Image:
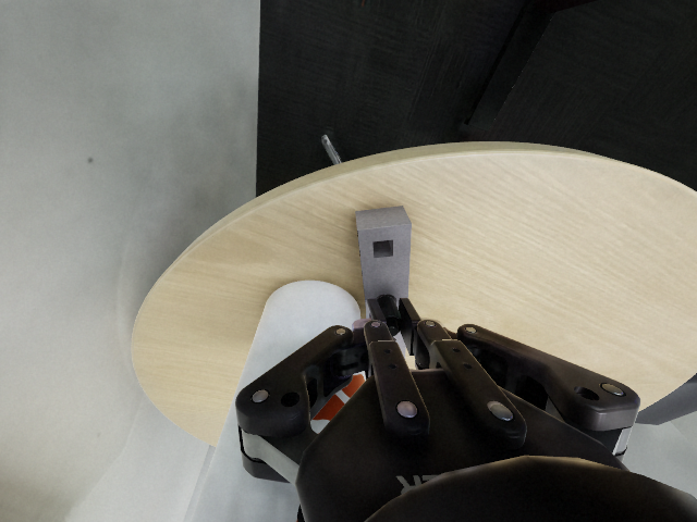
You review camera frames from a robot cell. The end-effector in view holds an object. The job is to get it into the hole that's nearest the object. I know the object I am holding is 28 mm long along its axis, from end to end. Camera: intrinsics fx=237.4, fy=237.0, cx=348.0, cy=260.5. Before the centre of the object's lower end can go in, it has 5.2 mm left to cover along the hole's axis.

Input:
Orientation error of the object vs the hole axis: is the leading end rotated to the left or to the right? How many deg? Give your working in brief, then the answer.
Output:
Leading end at (384, 304)
20 mm back along its center line: (389, 323)
If it were straight, that would be at (389, 325)
The difference has a component of 0.7 px to the right
At about 1.48 px/mm, that's 0.7 / 1.48 = 0.5 mm
Its tail end leans asin(0.5 / 20) = 1° that way, so its leading end points to the left
Final answer: 1° left
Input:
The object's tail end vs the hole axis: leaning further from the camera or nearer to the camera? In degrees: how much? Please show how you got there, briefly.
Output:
If it were straight, the object would be seen about 48° from end-on
It's seen about 41° from end-on
Its tail end leans 48 - 41 = 7° nearer to the camera, so its leading end points further from the camera
Final answer: 7° nearer
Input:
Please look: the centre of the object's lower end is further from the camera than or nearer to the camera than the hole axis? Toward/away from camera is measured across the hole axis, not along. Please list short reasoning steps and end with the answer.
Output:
Leading end at (384, 304), hole at (385, 302)
Gap along the axis ≈ 5.2 mm
Pushed straight in, it lands at (383, 299)
Its miss has a component of 3.6 px nearer to the camera
Scale that way ≈ 0.89 px/mm
Offset = 3.6 / 0.89 = 4.0 mm
Final answer: nearer
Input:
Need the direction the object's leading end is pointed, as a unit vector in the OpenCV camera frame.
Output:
[-0.02, -0.50, 0.87]
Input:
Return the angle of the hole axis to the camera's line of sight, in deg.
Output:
48
